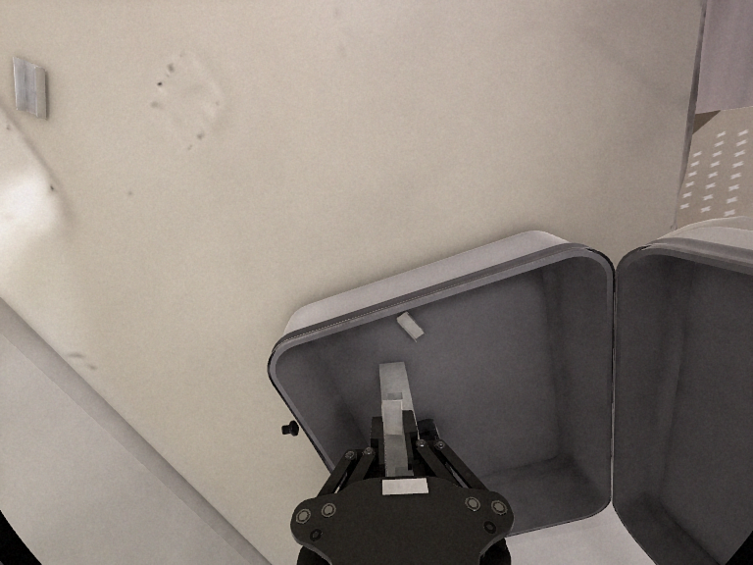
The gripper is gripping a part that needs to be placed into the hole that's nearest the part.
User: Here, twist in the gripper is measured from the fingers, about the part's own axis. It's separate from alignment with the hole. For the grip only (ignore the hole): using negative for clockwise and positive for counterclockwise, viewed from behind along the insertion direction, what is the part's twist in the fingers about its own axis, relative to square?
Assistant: -8°

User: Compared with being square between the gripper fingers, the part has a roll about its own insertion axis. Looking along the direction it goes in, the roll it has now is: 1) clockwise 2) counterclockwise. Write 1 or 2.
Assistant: 1

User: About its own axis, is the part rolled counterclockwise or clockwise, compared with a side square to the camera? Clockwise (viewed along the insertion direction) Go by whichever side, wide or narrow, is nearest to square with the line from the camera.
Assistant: clockwise

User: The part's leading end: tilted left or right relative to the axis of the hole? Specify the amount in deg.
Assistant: left, 1°

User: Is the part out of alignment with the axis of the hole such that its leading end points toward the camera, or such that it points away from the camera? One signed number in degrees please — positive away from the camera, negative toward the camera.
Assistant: 0

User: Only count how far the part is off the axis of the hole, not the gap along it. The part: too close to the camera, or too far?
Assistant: Too far

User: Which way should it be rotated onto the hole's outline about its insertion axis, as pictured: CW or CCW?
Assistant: CCW

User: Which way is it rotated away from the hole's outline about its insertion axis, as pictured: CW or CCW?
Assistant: CW

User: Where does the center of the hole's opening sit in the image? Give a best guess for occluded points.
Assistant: [405, 472]

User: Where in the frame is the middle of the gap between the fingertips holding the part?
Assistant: [392, 421]

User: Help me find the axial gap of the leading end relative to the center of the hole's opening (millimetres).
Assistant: 32 mm

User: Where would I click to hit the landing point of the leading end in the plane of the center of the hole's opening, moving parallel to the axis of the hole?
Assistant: [396, 468]
